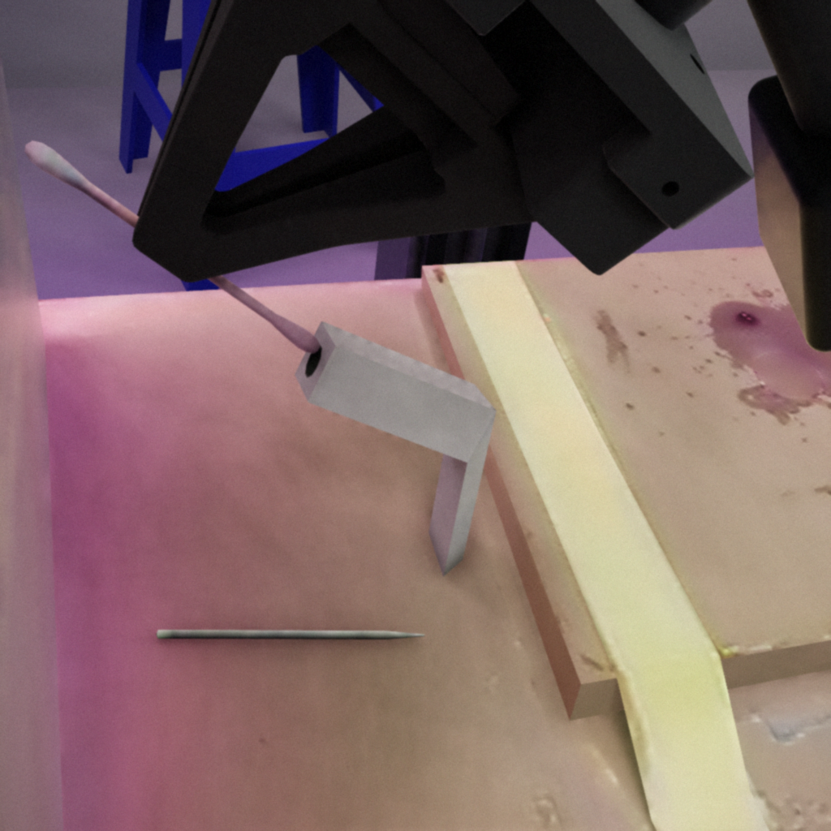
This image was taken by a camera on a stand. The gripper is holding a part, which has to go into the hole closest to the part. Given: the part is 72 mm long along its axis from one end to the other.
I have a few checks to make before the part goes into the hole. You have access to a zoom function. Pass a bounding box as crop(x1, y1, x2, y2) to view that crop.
crop(180, 240, 360, 420)
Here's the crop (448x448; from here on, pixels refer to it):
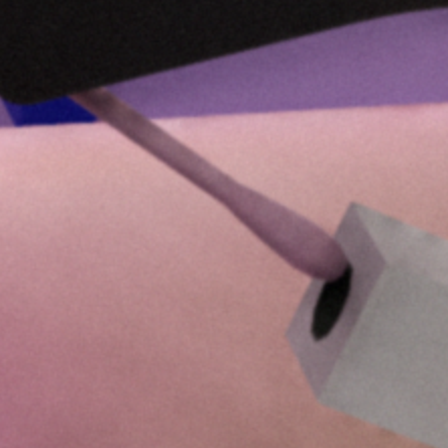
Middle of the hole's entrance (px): [331, 300]
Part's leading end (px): [342, 272]
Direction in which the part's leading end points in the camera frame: [0.68, 0.48, 0.55]
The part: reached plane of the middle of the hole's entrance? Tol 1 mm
Yes
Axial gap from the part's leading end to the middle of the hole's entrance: 0.6 mm
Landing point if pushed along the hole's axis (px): [348, 274]
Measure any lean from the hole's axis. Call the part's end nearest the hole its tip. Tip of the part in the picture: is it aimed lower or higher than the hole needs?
lower
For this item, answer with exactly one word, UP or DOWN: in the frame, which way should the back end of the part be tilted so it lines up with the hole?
DOWN
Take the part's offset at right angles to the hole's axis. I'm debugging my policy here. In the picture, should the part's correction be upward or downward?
Downward
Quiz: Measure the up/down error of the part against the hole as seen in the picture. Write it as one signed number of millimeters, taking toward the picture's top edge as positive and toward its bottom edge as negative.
+2.6 mm
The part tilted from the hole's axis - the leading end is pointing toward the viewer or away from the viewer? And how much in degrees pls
10 deg away
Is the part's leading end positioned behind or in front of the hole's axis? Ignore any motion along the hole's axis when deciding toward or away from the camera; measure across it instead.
In front
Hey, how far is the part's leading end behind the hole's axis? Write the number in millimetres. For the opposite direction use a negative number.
-1.7
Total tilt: 15 deg
